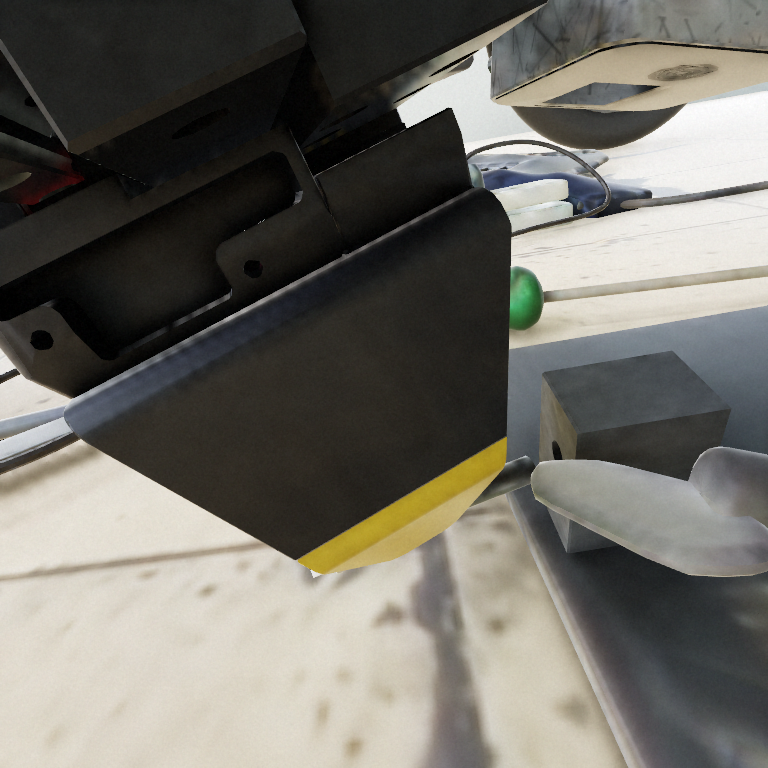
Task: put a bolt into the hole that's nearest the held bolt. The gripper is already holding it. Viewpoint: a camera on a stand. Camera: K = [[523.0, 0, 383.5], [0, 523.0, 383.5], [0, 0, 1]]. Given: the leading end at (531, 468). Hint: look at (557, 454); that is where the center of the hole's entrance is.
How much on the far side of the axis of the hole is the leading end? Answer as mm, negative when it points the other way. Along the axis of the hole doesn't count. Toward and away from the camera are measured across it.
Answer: 1.7

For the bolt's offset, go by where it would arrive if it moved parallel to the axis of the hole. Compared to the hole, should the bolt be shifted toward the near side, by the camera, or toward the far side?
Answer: Toward the near side, 1.7 mm.

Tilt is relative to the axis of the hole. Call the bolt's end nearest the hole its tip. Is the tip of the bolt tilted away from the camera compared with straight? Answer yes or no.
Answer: yes

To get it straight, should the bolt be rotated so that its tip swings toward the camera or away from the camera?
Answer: Toward the camera
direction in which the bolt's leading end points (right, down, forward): [0.93, -0.32, 0.17]
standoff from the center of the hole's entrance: 6.0 mm
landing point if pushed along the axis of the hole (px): (557, 464)
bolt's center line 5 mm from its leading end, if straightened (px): (509, 472)
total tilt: 14 degrees
